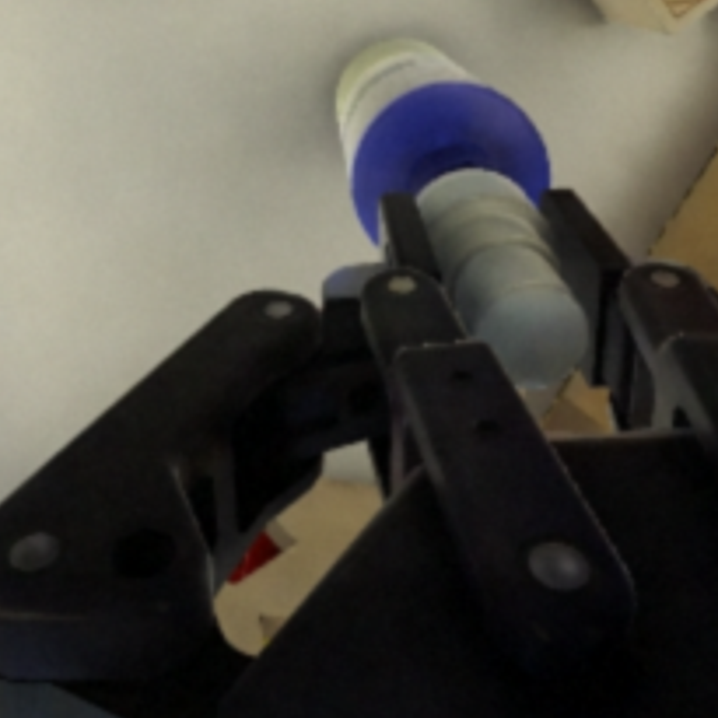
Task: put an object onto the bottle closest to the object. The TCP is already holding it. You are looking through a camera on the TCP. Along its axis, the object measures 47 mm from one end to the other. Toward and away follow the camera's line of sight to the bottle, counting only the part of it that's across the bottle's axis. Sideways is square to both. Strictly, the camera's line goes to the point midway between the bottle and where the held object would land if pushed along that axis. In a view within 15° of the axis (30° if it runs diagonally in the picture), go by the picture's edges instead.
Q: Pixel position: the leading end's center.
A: (469, 233)

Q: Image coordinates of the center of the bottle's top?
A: (464, 202)

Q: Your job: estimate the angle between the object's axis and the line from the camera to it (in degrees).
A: 21

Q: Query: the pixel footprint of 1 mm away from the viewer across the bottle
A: 4.2

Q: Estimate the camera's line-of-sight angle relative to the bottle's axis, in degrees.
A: 20

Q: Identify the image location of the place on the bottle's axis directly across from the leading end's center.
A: (483, 234)

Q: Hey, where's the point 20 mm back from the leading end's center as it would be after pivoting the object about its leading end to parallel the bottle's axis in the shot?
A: (490, 269)

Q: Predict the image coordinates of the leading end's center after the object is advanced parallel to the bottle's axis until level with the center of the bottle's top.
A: (452, 202)

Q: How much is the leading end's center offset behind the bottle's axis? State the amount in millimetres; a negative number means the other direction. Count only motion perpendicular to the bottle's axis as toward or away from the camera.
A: -1.5
